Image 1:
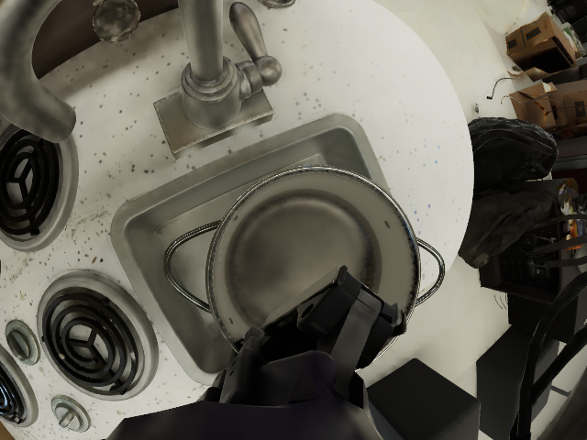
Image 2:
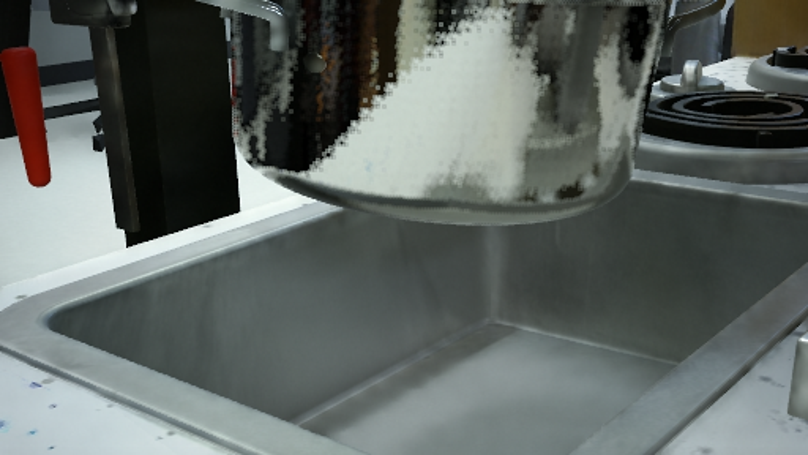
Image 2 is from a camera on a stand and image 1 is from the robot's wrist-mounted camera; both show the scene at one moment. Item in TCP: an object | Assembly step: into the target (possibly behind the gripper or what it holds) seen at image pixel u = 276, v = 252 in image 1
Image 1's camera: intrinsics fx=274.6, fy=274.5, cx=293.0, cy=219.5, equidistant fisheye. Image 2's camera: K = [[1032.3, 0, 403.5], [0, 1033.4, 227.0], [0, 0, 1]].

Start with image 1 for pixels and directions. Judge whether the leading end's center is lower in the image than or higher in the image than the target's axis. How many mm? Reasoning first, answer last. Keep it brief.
Leading end at (303, 268), target at (276, 252)
Gap along the axis ≈ 28.3 mm
Pushed straight in, it lands at (294, 262)
Its miss has a component of 10.1 px toward the bottom of the picture
Scale that way ≈ 1.14 px/mm
Offset = 10.1 / 1.14 = 8.9 mm
So: lower, 8.9 mm
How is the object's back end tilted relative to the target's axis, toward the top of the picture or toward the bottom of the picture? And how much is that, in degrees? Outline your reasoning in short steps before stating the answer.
Leading end at (303, 268)
50 mm back along its center line: (318, 276)
If it were straight, that would be at (326, 283)
The difference has a component of 7.1 px toward the top of the picture
At about 1.61 px/mm, that's 7.1 / 1.61 = 4.4 mm
Its back end leans asin(4.4 / 50) = 5° that way, so its leading end points toward the bottom of the picture
So: up, 5°
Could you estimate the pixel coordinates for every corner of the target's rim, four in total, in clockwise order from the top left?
(119, 225), (348, 123), (406, 269), (206, 378)
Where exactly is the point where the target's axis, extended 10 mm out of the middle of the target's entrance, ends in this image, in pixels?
(278, 254)
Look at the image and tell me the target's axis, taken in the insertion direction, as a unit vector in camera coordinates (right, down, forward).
[-0.24, -0.02, 0.97]
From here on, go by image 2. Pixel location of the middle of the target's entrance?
(492, 259)
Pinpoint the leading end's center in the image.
(429, 172)
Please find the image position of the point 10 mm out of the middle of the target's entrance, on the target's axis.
(491, 228)
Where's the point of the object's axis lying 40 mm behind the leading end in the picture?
(443, 39)
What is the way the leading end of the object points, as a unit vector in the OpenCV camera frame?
[-0.09, 0.94, 0.32]
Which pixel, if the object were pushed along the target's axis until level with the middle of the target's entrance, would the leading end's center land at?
(432, 260)
